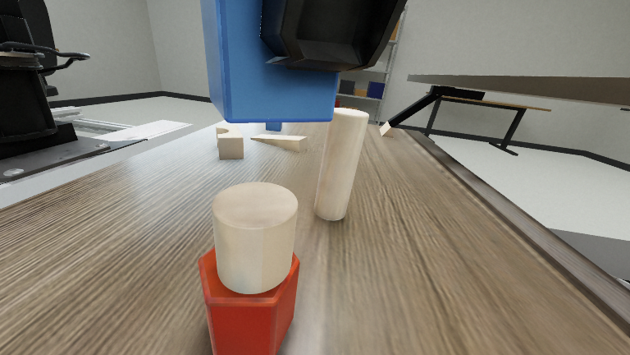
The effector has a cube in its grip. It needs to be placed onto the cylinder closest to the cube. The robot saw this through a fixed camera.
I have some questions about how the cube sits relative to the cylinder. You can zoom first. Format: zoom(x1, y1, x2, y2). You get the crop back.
zoom(100, 0, 400, 300)
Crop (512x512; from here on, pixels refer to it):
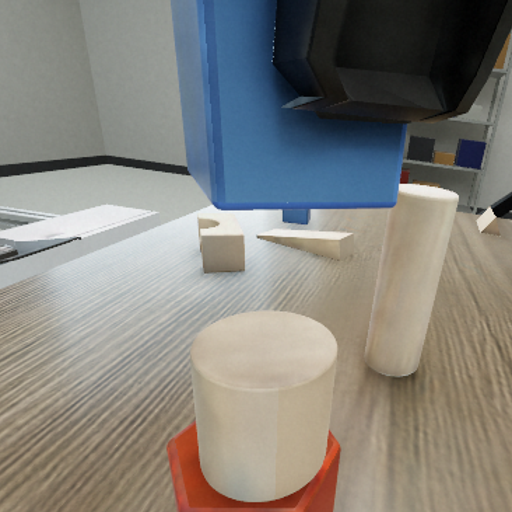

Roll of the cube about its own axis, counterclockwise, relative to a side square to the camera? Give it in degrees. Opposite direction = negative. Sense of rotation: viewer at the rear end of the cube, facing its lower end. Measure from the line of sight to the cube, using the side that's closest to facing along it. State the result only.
+18.1

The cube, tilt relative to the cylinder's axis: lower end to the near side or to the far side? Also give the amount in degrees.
0.2 degrees to the near side

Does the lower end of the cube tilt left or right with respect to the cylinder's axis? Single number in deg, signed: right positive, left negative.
+0.8

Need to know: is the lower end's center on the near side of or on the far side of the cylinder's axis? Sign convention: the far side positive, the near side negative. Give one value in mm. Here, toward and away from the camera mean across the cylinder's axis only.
+1

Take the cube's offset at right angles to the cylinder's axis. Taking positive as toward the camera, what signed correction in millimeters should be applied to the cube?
+1 mm

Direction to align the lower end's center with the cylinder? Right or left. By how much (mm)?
3 mm left

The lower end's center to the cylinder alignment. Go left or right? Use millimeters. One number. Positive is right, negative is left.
-3

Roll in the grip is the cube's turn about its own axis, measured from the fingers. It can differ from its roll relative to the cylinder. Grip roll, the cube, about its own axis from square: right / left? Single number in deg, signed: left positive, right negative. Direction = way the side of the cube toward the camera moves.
+0.6
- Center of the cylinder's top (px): (267, 342)
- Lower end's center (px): (285, 190)
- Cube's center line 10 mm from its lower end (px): (285, 126)
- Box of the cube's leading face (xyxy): [186, 173, 399, 212]
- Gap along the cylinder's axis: 30 mm
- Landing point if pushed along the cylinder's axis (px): (282, 339)
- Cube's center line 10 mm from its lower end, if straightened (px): (286, 126)
